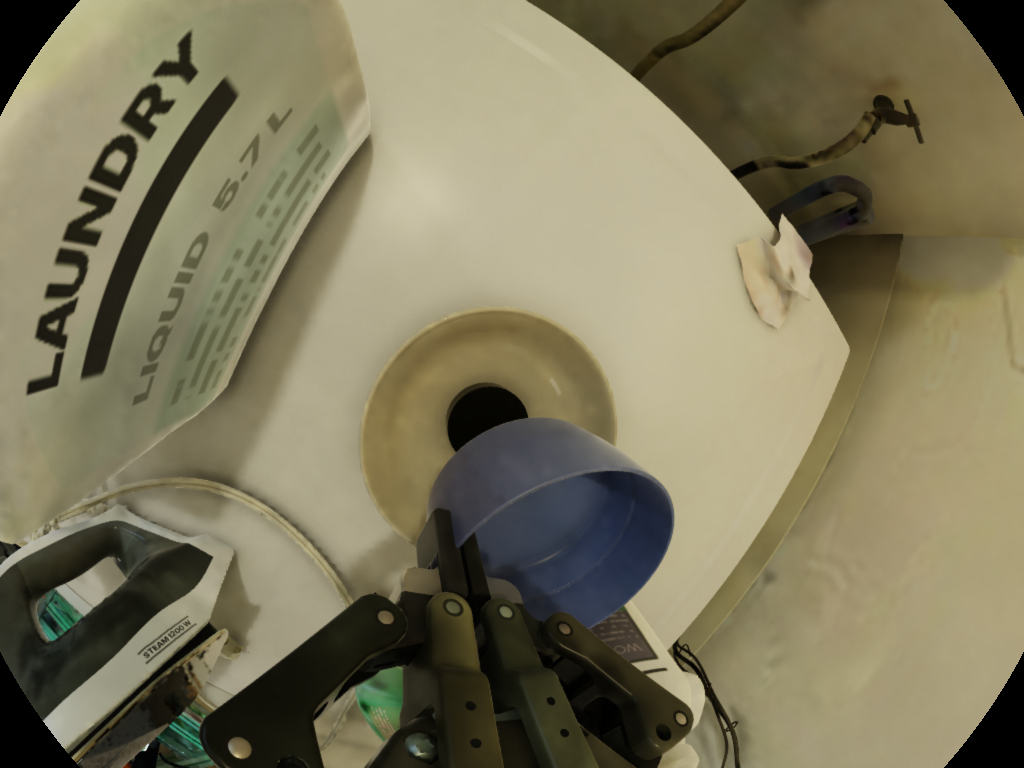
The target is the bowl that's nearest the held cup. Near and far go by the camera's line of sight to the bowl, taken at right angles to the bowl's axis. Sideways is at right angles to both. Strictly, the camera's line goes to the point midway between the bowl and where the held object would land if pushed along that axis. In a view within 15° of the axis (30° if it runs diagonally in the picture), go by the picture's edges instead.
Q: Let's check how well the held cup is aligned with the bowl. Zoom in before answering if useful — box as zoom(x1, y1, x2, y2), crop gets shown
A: zoom(220, 168, 820, 768)
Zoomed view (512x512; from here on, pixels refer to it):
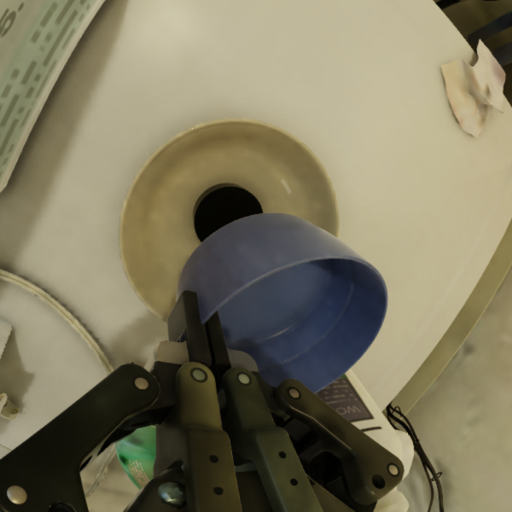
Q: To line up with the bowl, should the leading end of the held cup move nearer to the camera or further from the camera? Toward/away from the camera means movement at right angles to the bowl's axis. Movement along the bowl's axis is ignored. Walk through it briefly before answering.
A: Leading end at (257, 284), bowl at (236, 239)
Gap along the axis ≈ 17.6 mm
Pushed straight in, it lands at (250, 271)
Its miss has a component of 35.0 px further from the camera
Scale that way ≈ 1.47 px/mm
Offset = 35.0 / 1.47 = 23.8 mm
Answer: Nearer
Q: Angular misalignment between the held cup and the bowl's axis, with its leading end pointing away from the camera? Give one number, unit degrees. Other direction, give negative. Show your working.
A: If it were straight, the held cup would be seen about 31° from end-on
It's seen about 43° from end-on
Its back end leans 43 - 31 = 12° further from the camera, so its leading end points nearer to the camera
Answer: -12
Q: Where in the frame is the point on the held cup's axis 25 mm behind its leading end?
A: (274, 312)
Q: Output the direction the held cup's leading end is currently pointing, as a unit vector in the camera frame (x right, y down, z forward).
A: [-0.33, -0.35, 0.88]
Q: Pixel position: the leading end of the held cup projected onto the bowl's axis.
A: (243, 250)
